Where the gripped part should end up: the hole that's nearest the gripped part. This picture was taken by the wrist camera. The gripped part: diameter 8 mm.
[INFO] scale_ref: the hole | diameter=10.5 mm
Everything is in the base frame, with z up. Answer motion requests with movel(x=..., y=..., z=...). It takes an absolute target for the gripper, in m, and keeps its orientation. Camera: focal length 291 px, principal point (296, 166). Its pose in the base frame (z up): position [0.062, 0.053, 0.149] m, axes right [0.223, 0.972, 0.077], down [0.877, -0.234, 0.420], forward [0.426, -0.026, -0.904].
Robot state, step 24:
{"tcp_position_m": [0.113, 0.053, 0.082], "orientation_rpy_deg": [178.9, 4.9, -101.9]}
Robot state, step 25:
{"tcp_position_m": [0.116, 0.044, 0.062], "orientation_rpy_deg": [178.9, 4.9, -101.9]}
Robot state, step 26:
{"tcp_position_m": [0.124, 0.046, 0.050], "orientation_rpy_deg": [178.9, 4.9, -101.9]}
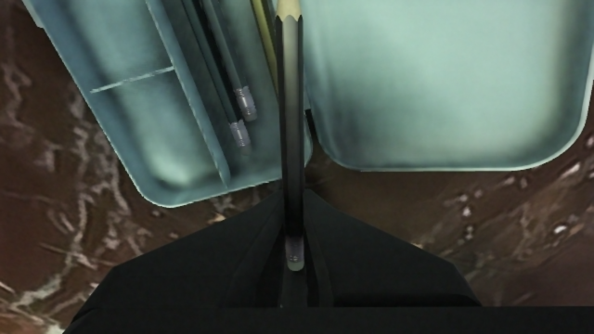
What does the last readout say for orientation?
[178.9, 4.9, -101.9]
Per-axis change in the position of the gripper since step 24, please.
[0.011, -0.007, -0.032]
